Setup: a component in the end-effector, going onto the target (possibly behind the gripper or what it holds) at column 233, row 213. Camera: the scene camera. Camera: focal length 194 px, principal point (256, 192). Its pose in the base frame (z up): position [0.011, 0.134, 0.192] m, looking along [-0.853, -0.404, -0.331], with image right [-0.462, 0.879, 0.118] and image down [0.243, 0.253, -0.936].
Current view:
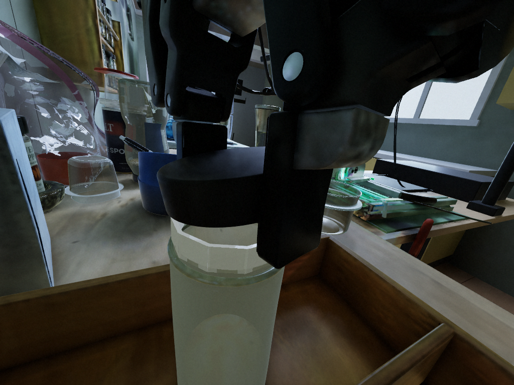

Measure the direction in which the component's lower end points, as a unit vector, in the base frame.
[-0.14, 0.15, -0.98]
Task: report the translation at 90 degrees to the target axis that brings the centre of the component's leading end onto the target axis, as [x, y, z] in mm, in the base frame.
[0.7, -0.6, 0.0]
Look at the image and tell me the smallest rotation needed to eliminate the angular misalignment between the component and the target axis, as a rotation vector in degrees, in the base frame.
[-9, -8, 0]
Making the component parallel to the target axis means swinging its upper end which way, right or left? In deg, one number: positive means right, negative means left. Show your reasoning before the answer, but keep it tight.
Lower end at (237, 192)
10 mm back along its center line: (233, 167)
If it were straight, that would be at (239, 166)
The difference has a component of 5.7 px left
At about 2.78 px/mm, that's 5.7 / 2.78 = 2.1 mm
Its upper end leans asin(2.1 / 10) = 12° that way, so its lower end points right
Answer: 12
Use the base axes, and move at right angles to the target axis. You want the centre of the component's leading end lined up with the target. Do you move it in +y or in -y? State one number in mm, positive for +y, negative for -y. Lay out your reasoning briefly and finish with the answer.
Move right ≈ -0.9 mm, along [-0.53, 0.85, 0.00]
Move away from the camera ≈ -0.3 mm, along [-0.85, -0.53, 0.00]
y: -0.9 × 0.85 + -0.3 × -0.53 = -0.6 mm
Answer: -0.6
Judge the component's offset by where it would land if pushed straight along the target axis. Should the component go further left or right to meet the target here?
left
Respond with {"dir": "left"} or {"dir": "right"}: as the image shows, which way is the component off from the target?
{"dir": "right"}
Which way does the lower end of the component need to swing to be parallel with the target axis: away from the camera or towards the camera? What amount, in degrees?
2° towards
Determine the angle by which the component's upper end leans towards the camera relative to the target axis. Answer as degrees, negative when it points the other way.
2
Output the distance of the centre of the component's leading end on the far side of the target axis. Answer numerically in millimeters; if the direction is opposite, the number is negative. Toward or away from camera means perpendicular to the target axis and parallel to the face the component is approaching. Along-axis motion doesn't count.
0.3
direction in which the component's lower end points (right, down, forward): [0.08, 0.92, 0.38]
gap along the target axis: 8.9 mm
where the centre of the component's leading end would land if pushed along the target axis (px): (235, 213)
